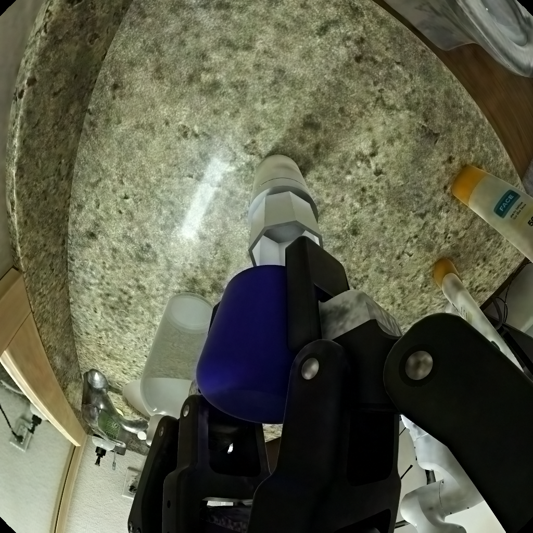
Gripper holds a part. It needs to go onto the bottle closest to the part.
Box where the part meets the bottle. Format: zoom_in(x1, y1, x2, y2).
zoom_in(120, 150, 390, 420)
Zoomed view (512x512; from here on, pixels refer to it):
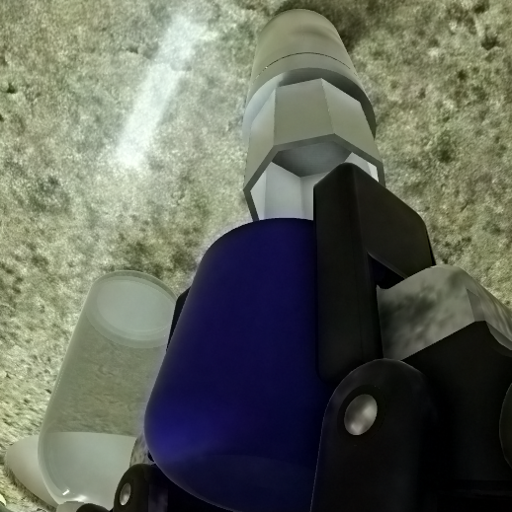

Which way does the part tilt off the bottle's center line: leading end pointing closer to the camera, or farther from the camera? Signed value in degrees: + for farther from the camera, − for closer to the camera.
1

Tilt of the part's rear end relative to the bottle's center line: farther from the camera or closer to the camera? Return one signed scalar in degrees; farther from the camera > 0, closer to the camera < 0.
-1

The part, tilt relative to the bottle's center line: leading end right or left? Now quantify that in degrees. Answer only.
8° right

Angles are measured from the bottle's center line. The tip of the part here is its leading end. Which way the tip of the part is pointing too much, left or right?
It points too much to the right.

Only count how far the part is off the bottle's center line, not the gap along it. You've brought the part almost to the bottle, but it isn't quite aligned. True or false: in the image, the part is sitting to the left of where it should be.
True

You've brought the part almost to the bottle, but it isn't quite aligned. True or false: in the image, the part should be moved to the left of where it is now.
False

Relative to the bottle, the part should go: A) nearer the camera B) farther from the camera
A

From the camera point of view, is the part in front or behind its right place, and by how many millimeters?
Behind, 7 mm

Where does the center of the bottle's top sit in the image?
(318, 200)

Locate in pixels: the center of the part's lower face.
(294, 300)

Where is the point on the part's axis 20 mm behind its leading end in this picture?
(279, 393)

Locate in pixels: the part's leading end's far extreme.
(299, 361)

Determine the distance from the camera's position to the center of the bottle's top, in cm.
9.7 cm

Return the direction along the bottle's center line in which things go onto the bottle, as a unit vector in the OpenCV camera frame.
[0.01, -0.59, 0.81]

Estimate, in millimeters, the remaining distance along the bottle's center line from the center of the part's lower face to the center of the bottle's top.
21 mm

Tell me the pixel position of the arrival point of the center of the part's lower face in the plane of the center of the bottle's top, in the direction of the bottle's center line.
(292, 229)

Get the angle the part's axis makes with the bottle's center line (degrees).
8
